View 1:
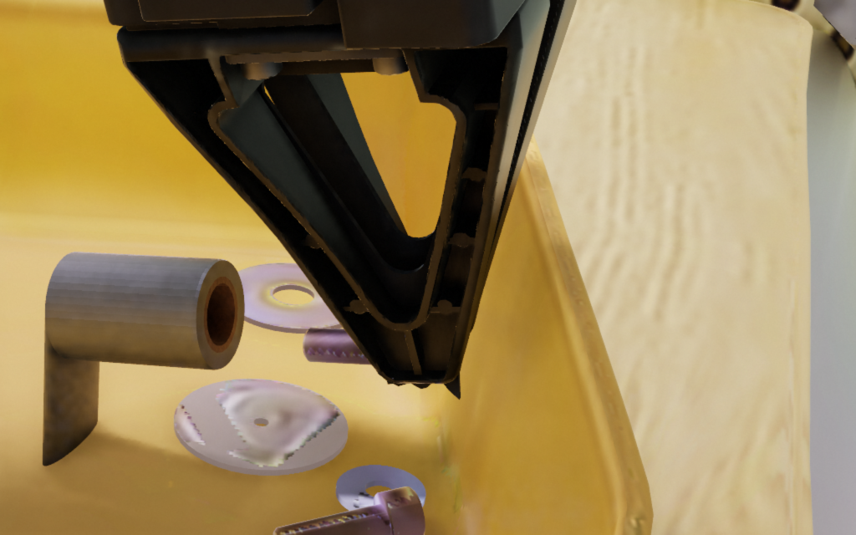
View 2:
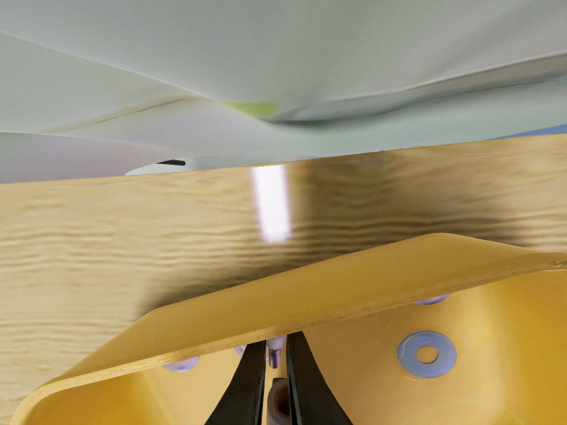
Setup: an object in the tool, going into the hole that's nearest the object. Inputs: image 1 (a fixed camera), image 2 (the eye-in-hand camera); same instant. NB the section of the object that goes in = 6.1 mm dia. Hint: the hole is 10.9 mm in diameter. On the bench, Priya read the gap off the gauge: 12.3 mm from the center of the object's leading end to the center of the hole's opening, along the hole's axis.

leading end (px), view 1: (308, 344)
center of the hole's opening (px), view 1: (221, 314)
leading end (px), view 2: (274, 362)
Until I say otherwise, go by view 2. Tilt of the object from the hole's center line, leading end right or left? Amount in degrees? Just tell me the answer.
1 degree right
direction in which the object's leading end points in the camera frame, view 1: [-0.95, -0.03, 0.31]
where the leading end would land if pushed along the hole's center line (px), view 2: (273, 378)
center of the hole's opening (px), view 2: (287, 400)
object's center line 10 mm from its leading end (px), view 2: (274, 348)
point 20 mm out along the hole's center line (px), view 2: (290, 373)
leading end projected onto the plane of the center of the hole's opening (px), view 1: (245, 340)
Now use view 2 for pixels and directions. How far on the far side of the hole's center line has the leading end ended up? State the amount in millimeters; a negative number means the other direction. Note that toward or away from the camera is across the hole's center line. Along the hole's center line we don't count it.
8.5
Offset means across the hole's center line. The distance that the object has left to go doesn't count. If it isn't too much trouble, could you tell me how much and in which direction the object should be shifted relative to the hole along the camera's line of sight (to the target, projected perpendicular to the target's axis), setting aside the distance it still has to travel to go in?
8.5 mm toward the camera
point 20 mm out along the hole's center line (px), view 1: (326, 321)
